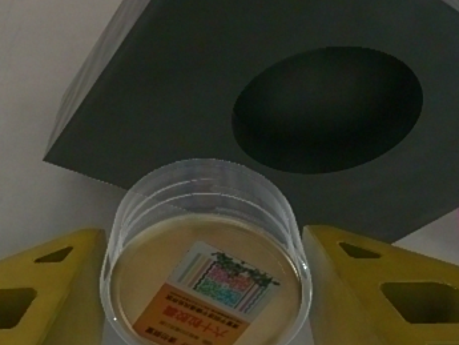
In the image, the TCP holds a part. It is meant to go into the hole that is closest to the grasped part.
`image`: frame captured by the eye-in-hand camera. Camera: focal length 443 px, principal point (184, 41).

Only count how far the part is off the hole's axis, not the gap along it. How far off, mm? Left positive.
28.7 mm

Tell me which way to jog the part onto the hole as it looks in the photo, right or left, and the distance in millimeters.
Right, 28.7 millimeters

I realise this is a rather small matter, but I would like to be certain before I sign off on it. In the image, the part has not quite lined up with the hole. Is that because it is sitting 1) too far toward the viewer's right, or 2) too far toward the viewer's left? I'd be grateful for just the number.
2

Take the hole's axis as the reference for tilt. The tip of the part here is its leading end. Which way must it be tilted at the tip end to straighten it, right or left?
right

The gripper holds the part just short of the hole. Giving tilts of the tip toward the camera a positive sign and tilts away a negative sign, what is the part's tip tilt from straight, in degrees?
-20°

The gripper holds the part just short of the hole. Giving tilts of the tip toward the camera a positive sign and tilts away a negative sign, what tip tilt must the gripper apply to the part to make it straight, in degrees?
+20°

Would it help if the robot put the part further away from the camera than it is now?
No

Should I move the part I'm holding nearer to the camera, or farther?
I should move it nearer.

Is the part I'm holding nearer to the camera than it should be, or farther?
It's farther than it should be.
